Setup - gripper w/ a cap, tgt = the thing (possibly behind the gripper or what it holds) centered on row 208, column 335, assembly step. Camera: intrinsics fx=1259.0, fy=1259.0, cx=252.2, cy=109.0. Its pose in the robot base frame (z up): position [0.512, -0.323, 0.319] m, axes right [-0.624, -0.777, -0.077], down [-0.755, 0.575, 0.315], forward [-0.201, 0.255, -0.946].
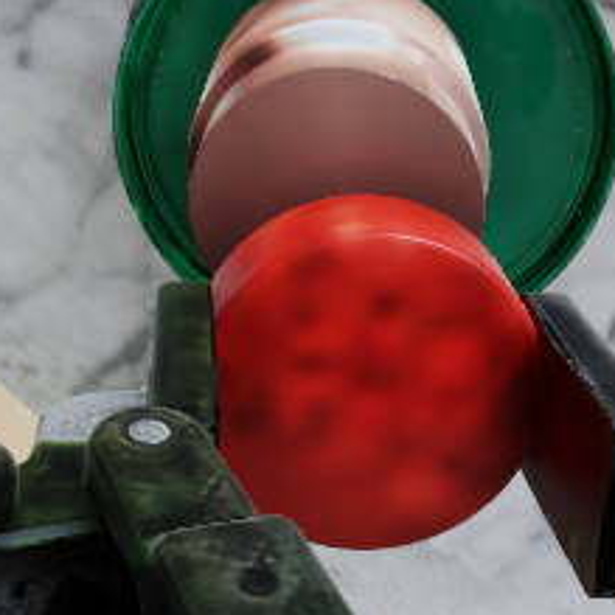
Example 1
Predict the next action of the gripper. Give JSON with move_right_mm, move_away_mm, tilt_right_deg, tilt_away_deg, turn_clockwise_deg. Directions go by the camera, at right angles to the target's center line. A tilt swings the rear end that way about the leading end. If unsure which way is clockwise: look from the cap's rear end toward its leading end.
{"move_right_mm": -3.2, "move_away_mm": -17.8, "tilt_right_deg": -7, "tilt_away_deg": 3, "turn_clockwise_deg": 0}
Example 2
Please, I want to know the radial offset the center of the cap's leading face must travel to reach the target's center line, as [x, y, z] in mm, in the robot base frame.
[16.0, -8.5, 0.0]
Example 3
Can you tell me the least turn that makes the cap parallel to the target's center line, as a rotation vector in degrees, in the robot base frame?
[-8, 2, 0]
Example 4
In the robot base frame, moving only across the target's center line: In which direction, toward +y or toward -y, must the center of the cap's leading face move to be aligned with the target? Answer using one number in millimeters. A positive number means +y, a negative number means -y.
-8.5
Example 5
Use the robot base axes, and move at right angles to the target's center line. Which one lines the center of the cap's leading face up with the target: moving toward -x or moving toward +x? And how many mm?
+x, 16.0 mm
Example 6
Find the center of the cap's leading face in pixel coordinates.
(357, 349)
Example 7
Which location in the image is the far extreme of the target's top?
(333, 342)
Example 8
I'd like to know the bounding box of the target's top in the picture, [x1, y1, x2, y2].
[188, 65, 483, 341]
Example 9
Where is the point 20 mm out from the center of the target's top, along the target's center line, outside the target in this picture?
(332, 274)
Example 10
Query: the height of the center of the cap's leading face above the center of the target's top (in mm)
5.8 mm
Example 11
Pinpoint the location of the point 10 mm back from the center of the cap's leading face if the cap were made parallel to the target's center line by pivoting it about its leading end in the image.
(357, 388)
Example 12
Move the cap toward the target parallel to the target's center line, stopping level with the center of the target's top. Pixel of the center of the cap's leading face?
(357, 328)
